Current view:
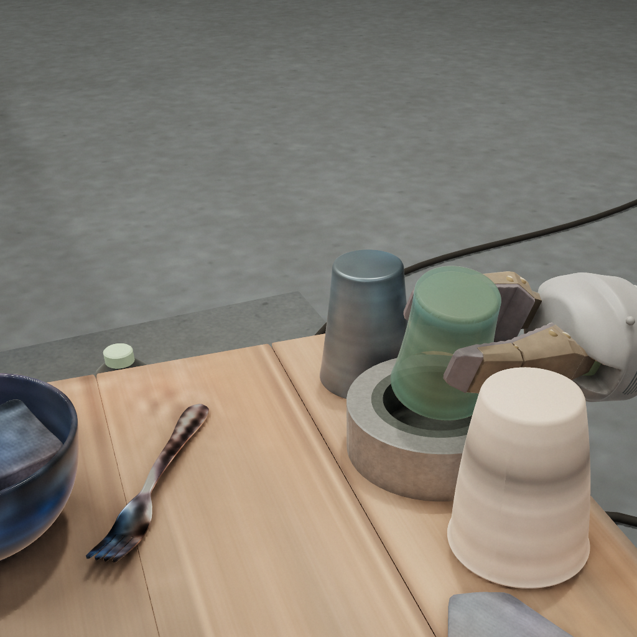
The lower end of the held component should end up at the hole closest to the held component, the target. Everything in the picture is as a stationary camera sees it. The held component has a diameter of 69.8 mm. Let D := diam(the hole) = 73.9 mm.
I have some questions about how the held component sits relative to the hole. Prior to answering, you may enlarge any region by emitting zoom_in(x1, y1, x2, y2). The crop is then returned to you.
zoom_in(270, 200, 570, 500)
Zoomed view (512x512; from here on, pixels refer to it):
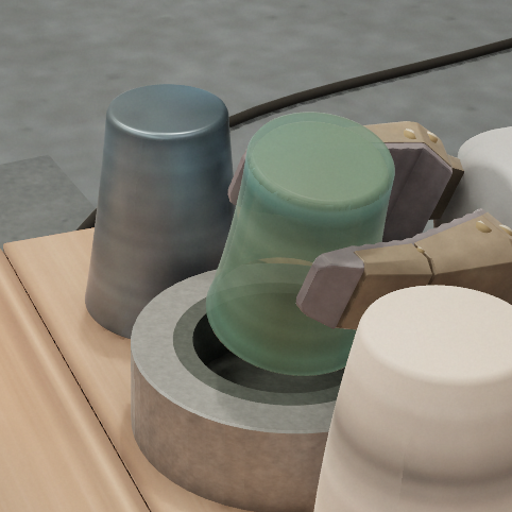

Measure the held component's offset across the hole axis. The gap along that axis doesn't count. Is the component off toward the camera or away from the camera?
away from the camera

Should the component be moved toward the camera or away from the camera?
toward the camera

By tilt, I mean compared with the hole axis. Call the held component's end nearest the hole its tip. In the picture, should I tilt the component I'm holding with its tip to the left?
No

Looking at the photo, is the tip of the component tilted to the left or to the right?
To the left.

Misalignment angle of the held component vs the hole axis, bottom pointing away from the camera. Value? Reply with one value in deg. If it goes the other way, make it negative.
12.3

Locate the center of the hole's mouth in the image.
(283, 340)

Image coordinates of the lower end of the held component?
(290, 313)

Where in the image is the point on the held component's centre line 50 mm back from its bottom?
(308, 223)

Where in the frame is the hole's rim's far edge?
(285, 292)

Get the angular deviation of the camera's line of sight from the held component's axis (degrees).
45.5°

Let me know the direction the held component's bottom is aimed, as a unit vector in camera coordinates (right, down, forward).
[-0.06, 0.74, 0.67]

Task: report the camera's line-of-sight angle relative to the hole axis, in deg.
56.6°

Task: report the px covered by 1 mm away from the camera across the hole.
1.4

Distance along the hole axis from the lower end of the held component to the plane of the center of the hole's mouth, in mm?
9 mm

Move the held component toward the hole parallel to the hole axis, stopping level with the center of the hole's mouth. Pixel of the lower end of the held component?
(289, 333)
